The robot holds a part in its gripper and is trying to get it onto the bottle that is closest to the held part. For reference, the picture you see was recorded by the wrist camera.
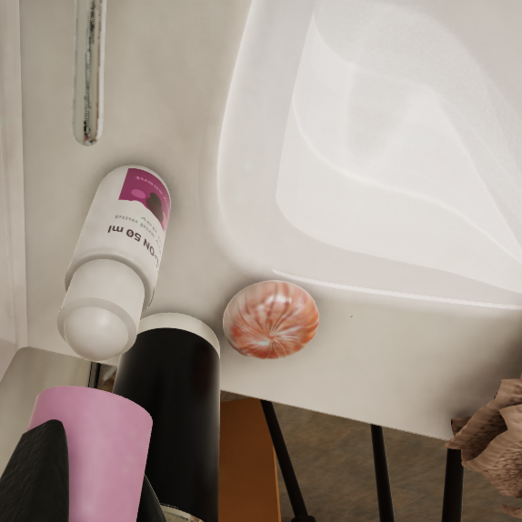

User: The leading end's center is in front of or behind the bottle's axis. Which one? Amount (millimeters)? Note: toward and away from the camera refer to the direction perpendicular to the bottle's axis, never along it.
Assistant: In front, 2.8 mm

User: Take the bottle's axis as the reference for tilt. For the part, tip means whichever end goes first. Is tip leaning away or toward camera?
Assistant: toward

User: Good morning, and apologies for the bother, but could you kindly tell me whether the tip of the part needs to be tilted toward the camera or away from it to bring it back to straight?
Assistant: Away
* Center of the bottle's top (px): [90, 351]
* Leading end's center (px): [94, 412]
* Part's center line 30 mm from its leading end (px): [72, 510]
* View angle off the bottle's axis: 47.9°
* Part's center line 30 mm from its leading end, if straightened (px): [71, 502]
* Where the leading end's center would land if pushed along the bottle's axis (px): [109, 351]
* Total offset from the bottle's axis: 7.0 mm
